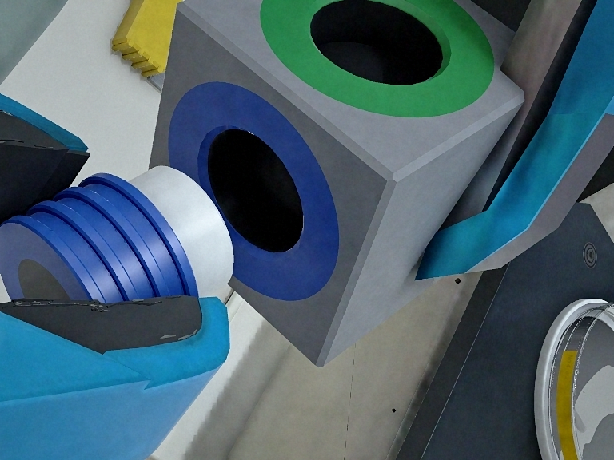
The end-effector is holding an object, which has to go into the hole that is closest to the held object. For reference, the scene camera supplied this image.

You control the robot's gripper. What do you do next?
Tilt the object's tail end 4° closer to the camera, pivoting on its leading end. Then push it straight in.
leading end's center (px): (190,226)
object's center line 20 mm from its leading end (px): (121,266)
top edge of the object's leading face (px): (154,167)
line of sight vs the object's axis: 62°
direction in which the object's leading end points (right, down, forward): [0.70, -0.45, 0.55]
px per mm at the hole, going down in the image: 4.1
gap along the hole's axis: 19.0 mm
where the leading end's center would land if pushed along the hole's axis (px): (247,193)
